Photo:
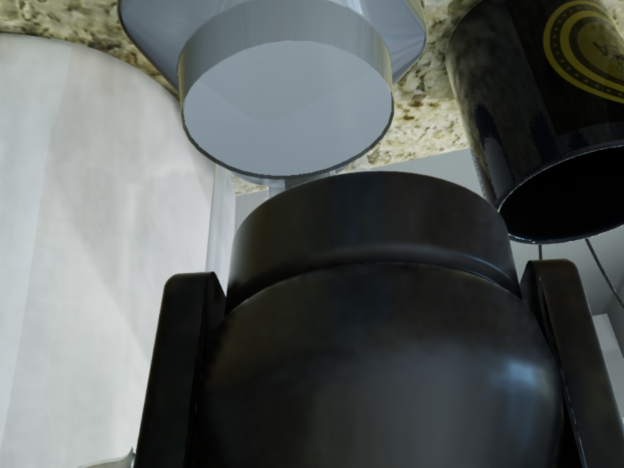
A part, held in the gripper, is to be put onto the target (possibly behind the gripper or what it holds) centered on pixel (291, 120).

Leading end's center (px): [370, 253]
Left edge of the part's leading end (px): [234, 261]
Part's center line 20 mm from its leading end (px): [377, 365]
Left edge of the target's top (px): [184, 133]
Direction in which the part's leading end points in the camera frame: [-0.05, -0.80, 0.60]
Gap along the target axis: 31 mm
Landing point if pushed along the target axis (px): [347, 114]

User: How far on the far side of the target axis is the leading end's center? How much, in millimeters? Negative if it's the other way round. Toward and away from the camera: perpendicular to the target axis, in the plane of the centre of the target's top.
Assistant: 0

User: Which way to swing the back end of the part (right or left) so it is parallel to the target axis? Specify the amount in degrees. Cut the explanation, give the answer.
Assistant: Right, 5 degrees

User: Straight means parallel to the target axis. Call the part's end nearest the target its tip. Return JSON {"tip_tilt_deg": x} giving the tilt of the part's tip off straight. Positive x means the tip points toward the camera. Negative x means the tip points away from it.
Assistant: {"tip_tilt_deg": -5}

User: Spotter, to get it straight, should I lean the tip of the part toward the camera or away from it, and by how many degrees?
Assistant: Toward the camera, 5°
